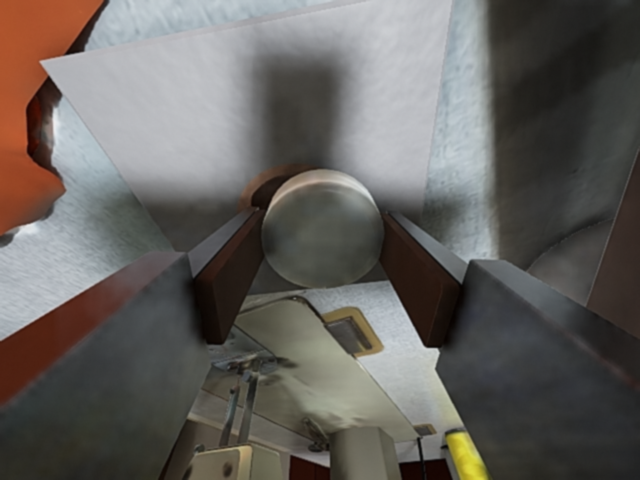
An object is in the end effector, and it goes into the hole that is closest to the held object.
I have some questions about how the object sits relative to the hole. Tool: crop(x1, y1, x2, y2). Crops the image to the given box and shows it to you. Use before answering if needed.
crop(180, 90, 440, 350)
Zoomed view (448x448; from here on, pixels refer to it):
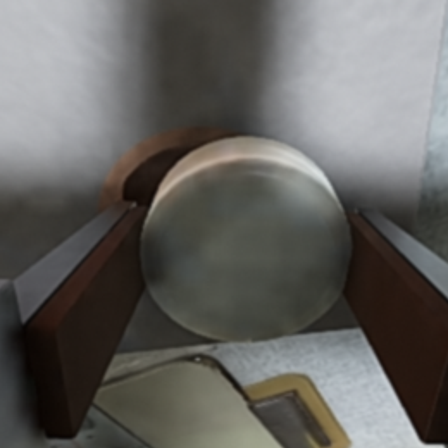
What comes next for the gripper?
Tilt the object's rear end 5.0° away from the viewer, pivoting on its leading end. Shift the object 8.9 mm to the left and 3.5 mm away from the viewer. Then push it straight in.
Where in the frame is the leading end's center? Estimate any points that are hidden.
(244, 227)
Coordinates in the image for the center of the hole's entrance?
(206, 230)
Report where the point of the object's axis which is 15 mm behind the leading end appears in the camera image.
(246, 265)
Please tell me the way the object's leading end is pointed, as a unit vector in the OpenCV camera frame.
[-0.02, -0.55, 0.83]
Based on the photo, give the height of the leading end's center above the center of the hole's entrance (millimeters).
3.4 mm
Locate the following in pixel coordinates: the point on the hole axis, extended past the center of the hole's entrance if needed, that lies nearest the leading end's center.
(205, 238)
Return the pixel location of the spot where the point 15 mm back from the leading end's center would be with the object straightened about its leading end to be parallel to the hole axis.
(246, 270)
